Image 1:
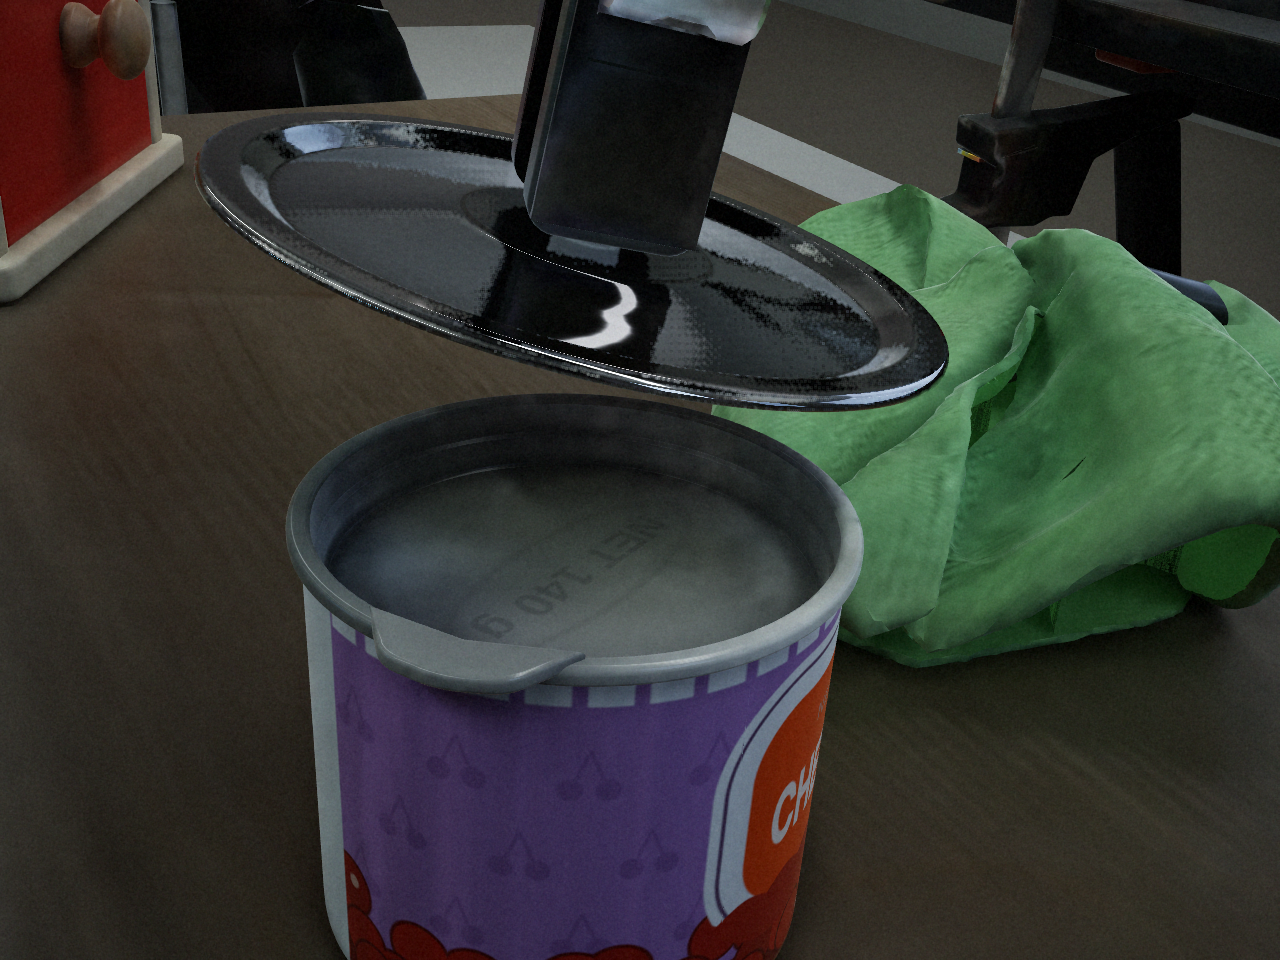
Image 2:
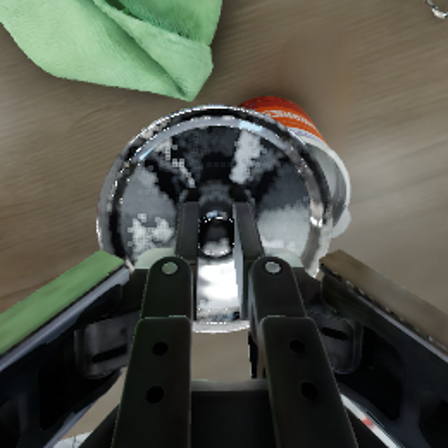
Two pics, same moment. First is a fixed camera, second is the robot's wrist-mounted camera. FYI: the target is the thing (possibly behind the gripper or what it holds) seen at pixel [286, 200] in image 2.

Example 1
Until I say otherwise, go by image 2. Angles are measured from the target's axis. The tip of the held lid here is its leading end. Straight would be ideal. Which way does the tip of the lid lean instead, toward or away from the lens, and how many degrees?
Away from the lens, 12°
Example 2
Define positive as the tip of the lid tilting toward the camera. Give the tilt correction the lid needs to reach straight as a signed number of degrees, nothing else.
12
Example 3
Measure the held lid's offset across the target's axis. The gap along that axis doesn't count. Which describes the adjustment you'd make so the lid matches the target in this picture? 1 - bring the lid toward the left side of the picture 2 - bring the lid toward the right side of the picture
2
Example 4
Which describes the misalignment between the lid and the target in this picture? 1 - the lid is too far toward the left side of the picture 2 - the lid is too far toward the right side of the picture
1
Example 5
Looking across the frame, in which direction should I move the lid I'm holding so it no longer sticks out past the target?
To the right.
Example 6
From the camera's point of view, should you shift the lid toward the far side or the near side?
The far side
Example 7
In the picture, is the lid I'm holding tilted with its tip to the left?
Yes
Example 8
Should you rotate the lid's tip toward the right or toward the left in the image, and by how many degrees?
Toward the right, 2°
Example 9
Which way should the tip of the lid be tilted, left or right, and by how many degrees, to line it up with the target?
Right, 2 degrees
